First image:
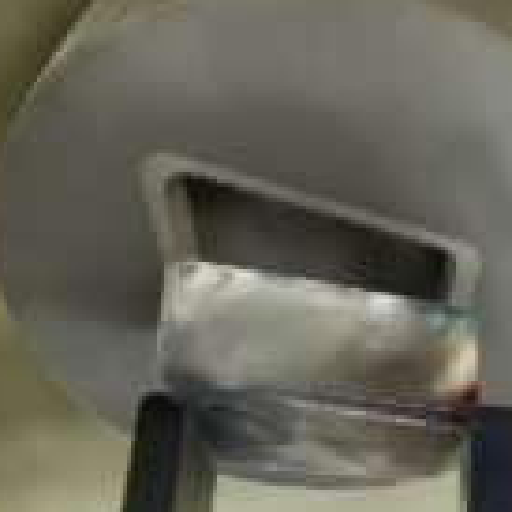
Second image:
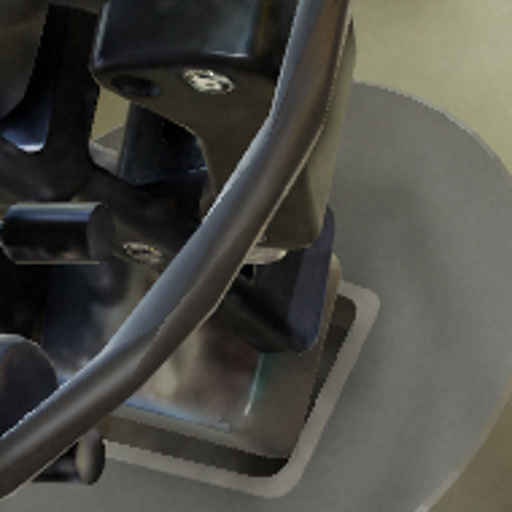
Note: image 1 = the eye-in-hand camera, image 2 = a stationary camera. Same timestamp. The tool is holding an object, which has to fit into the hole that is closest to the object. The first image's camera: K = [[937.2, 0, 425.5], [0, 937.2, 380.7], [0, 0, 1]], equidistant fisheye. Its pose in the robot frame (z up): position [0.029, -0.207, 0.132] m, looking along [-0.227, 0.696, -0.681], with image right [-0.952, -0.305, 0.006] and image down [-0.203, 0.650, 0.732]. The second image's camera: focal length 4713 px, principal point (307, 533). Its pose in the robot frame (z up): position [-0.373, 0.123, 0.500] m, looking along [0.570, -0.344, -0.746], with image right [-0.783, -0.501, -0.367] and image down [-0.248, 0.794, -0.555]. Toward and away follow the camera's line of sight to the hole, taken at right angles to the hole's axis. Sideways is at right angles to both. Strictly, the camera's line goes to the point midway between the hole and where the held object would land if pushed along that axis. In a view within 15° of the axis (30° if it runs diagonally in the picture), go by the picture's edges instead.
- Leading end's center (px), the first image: (321, 331)
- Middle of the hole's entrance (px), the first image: (306, 293)
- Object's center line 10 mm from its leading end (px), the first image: (319, 397)
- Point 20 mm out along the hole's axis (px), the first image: (293, 395)
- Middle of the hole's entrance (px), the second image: (205, 348)
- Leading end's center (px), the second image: (201, 314)
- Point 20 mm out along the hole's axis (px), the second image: (148, 262)
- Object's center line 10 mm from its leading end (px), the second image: (169, 292)
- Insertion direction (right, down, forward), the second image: [0.37, 0.56, 0.75]
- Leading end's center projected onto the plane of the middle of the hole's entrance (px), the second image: (223, 348)
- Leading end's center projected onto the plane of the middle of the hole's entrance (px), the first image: (325, 293)

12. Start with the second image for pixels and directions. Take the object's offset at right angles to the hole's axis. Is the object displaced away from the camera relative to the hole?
No

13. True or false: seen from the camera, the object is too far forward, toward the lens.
True

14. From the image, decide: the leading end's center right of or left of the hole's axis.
Right

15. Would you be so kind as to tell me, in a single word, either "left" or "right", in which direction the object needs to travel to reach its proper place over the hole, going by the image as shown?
left

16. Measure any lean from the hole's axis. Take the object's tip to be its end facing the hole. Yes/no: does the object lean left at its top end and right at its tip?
yes

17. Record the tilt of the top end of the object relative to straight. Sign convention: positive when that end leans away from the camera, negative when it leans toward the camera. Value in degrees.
-15°

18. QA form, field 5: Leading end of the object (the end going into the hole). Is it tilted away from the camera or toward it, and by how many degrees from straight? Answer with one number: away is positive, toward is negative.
15°

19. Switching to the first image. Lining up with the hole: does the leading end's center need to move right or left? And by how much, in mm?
Left, 2.9 mm

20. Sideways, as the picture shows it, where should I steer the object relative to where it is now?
Further left

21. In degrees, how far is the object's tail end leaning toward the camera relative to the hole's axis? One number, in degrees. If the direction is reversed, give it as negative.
-19

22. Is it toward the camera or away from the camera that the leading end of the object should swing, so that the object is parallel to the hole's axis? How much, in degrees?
Away, 19°
